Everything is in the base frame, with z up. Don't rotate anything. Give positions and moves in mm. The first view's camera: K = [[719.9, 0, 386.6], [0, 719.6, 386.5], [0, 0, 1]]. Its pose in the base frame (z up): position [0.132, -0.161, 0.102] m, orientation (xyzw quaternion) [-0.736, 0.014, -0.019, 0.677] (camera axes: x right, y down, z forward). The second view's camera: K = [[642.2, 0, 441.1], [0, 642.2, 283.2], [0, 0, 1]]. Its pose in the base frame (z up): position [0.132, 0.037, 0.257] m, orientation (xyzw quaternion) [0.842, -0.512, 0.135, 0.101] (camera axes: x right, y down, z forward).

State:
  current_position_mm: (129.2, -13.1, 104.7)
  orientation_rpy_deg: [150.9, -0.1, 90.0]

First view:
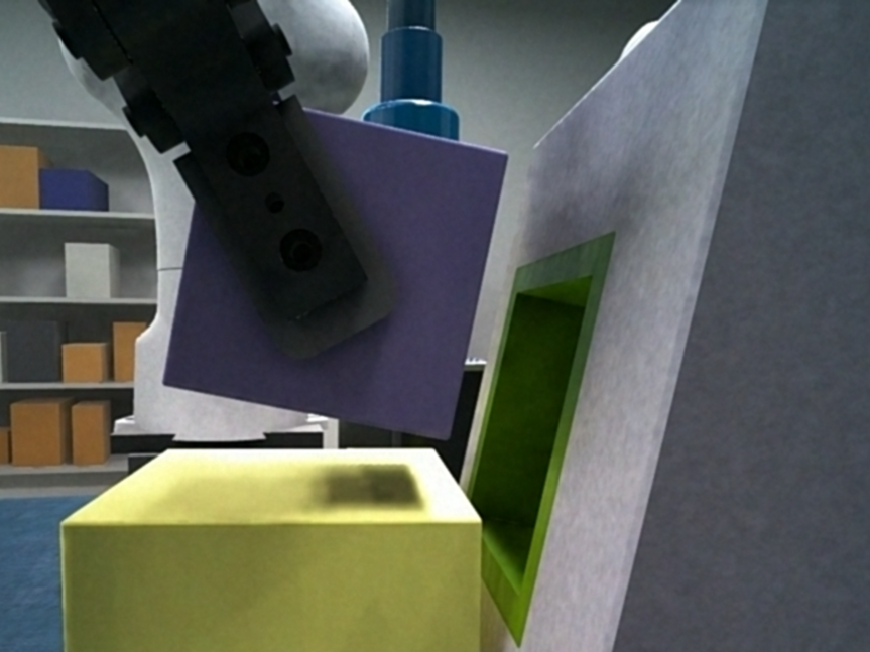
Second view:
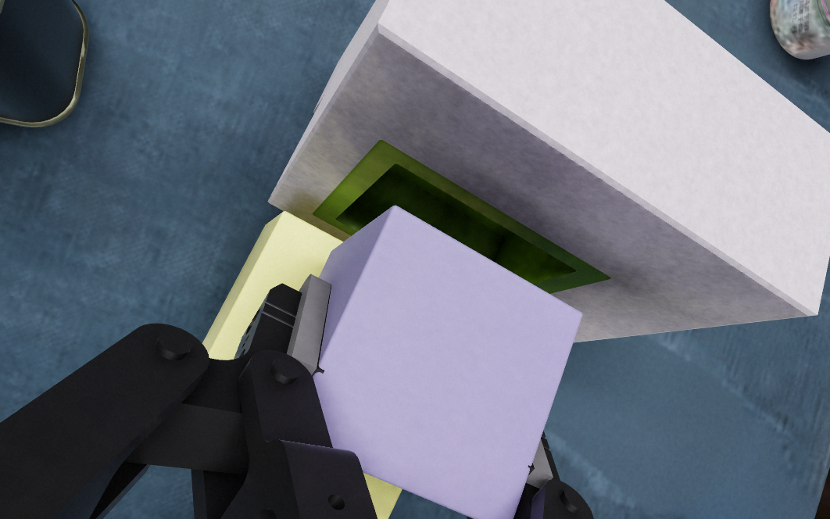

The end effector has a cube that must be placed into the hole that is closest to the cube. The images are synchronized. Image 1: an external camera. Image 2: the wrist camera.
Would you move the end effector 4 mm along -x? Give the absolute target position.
(125.2, -13.1, 104.7)
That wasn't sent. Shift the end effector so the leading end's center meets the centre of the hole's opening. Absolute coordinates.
(141.4, -15.8, 81.4)
